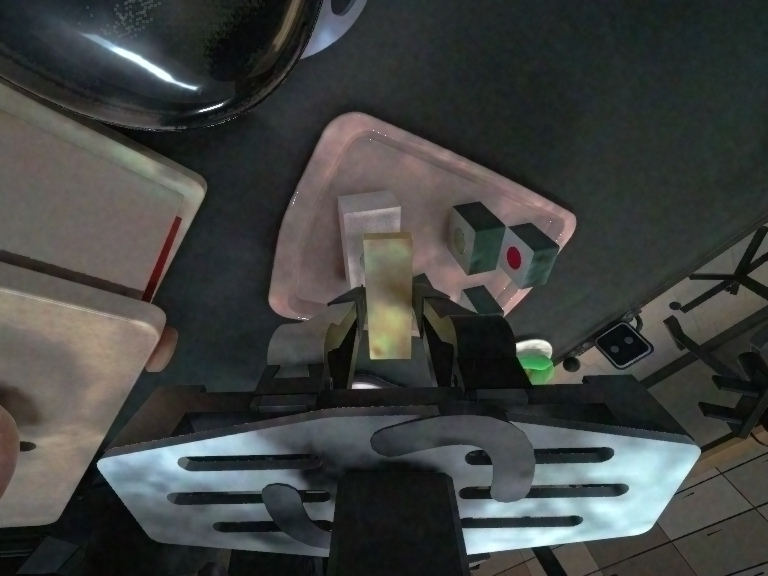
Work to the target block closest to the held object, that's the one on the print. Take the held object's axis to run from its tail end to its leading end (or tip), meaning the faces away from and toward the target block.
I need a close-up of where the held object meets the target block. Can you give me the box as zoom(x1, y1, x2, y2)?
zoom(290, 220, 470, 400)
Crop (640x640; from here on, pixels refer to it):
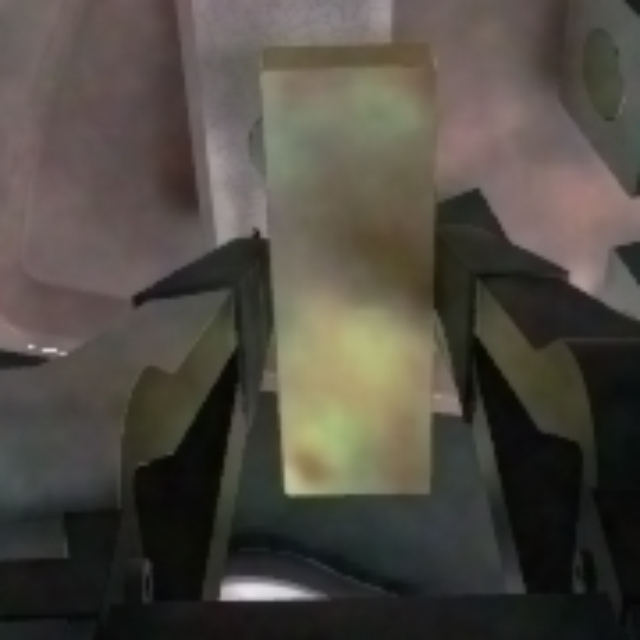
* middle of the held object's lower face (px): (352, 271)
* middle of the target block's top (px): (300, 142)
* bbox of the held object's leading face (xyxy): [262, 42, 433, 459]
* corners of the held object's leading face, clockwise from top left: (262, 46), (433, 42), (426, 457), (286, 459)
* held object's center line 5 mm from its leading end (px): (352, 287)
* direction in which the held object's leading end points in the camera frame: [0.01, -0.48, 0.88]
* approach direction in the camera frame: [-0.26, -0.64, 0.72]
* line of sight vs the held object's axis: 29.9 degrees
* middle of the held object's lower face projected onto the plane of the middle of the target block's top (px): (299, 141)

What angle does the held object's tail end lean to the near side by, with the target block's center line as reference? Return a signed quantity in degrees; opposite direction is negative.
+17.1

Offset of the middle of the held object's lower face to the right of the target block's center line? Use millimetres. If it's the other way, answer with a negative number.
-0.1
